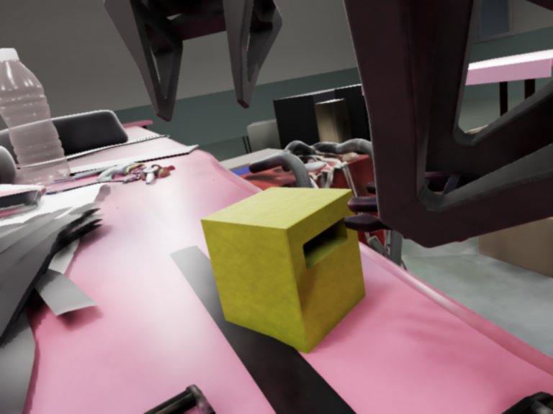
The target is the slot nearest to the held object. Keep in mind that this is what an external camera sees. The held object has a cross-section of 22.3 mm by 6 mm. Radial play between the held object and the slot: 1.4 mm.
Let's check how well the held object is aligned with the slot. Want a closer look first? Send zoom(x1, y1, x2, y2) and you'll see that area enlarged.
zoom(250, 90, 440, 280)
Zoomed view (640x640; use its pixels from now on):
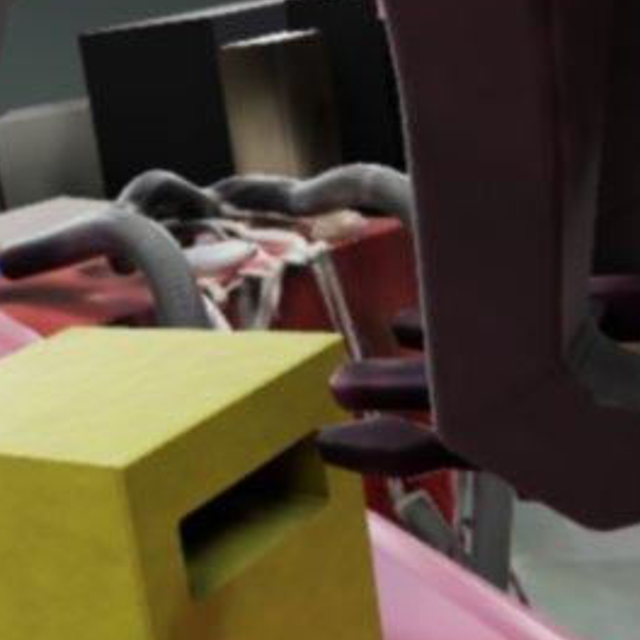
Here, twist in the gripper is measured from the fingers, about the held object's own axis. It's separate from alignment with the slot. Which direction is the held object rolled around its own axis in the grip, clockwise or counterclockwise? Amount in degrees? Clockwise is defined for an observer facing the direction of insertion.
Counterclockwise, 2°
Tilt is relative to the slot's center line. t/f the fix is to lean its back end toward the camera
false
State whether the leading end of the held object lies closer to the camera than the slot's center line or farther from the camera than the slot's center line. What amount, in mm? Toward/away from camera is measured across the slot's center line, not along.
Closer, 4 mm
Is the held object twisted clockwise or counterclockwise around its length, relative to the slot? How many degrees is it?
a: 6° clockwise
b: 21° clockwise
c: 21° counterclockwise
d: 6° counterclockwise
c
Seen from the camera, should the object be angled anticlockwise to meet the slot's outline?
No
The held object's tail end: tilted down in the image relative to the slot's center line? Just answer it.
No
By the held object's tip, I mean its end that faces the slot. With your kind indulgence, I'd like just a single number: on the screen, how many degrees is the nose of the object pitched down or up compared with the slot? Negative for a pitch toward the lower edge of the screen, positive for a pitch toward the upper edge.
-3°
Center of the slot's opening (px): (259, 512)
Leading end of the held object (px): (339, 385)
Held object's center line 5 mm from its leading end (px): (388, 385)
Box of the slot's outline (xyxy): [177, 426, 330, 608]
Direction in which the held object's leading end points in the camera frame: [-0.74, 0.00, 0.68]
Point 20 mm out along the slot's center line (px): (450, 536)
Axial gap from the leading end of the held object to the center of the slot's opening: 10 mm
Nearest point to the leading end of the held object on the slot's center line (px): (347, 523)
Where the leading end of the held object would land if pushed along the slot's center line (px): (250, 381)
